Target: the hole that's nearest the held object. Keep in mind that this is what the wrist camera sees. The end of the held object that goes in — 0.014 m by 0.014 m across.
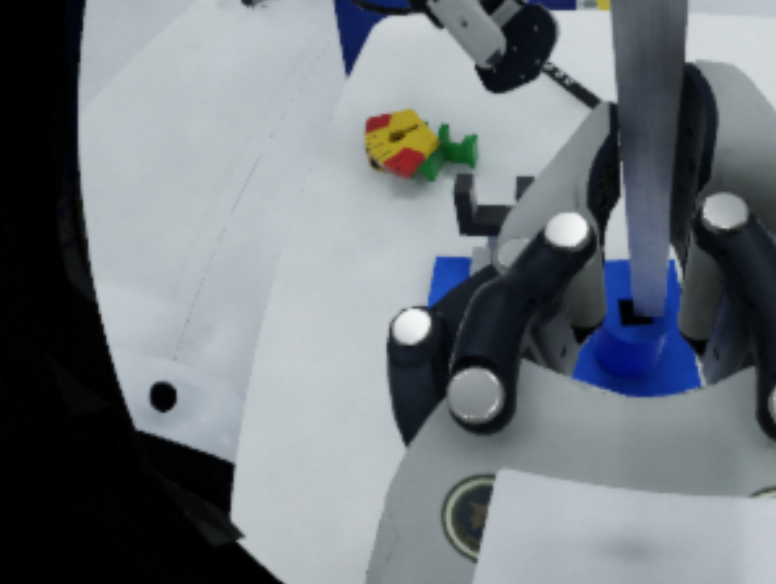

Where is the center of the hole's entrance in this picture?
[635, 311]

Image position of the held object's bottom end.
[649, 303]

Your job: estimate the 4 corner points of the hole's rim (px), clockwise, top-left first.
[618, 299], [648, 298], [653, 324], [621, 325]

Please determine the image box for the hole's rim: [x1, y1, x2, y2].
[618, 298, 653, 325]

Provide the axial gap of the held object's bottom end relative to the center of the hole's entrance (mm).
4.4 mm

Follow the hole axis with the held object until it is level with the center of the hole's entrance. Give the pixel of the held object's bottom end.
[647, 308]

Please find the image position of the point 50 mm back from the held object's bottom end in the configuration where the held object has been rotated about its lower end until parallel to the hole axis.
[666, 235]

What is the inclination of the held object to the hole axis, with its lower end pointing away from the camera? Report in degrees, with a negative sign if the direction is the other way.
17

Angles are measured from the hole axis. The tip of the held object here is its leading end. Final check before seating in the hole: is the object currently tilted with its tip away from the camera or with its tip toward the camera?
It is tilted with its tip 17° away from the camera.

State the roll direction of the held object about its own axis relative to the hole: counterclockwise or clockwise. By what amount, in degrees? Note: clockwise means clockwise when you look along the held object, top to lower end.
clockwise, 8°

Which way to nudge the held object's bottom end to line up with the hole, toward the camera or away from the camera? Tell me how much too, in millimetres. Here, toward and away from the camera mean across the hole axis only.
toward, 3.8 mm

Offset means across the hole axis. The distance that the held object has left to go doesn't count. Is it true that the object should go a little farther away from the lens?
No

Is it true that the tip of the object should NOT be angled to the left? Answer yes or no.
no
